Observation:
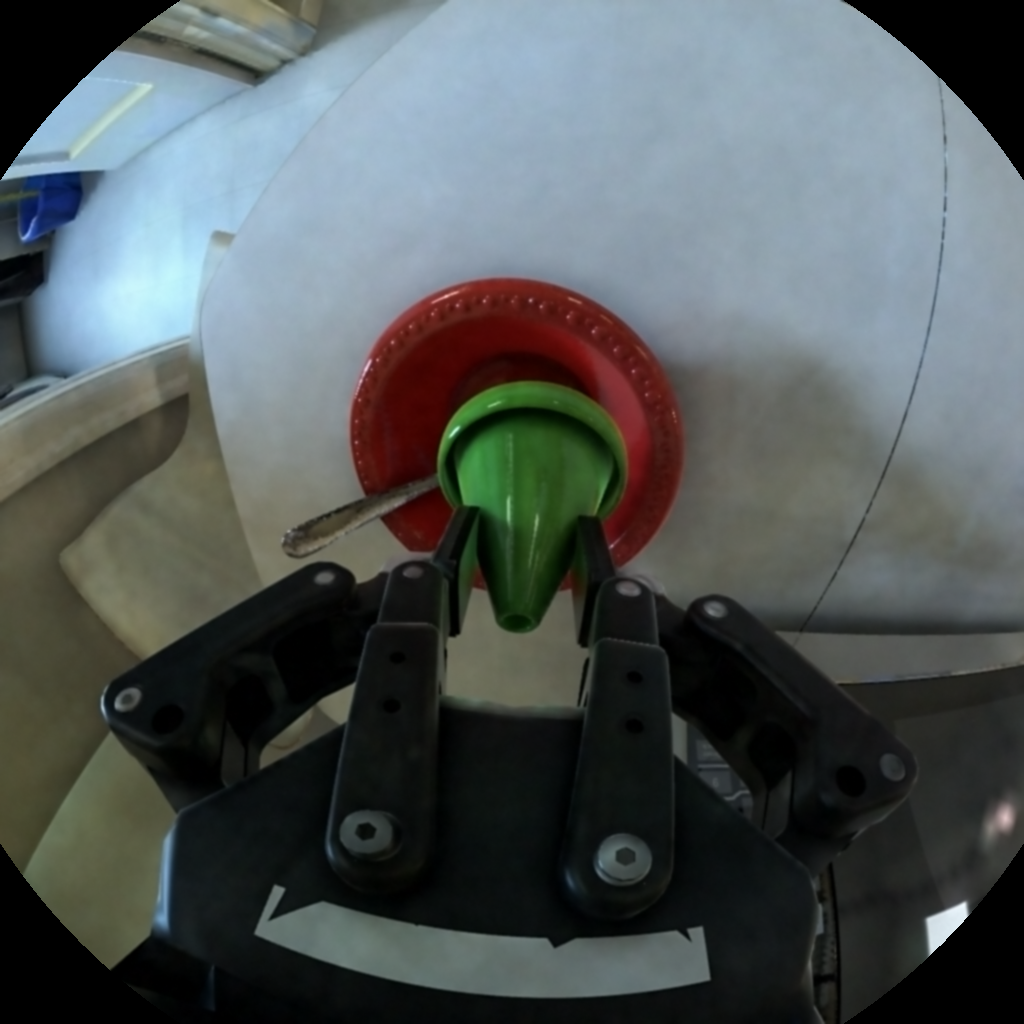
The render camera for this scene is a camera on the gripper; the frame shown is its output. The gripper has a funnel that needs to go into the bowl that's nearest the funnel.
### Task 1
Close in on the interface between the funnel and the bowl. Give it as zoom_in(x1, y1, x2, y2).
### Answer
zoom_in(390, 90, 970, 670)
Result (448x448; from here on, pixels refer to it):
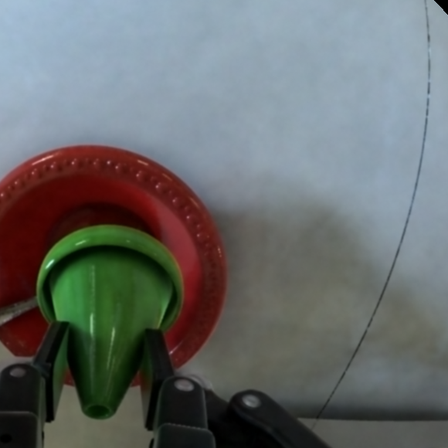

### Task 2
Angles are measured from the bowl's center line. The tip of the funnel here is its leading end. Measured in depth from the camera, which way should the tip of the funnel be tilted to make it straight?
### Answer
Away from the camera

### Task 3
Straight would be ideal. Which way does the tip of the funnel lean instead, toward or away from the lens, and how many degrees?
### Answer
Toward the lens, 10°

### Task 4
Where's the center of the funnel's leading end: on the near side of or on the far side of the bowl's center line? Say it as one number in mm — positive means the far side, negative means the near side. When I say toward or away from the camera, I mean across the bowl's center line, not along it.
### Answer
-13.0

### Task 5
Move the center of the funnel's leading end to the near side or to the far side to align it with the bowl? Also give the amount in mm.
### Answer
13.0 mm to the far side

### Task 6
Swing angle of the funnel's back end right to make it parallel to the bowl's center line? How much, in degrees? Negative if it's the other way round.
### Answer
-9
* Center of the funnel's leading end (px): (110, 287)
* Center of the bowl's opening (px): (87, 291)
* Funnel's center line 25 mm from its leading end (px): (107, 322)
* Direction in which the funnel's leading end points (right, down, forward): [0.09, -0.70, 0.71]
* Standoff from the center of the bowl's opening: 12.0 mm
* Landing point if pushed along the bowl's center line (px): (113, 278)
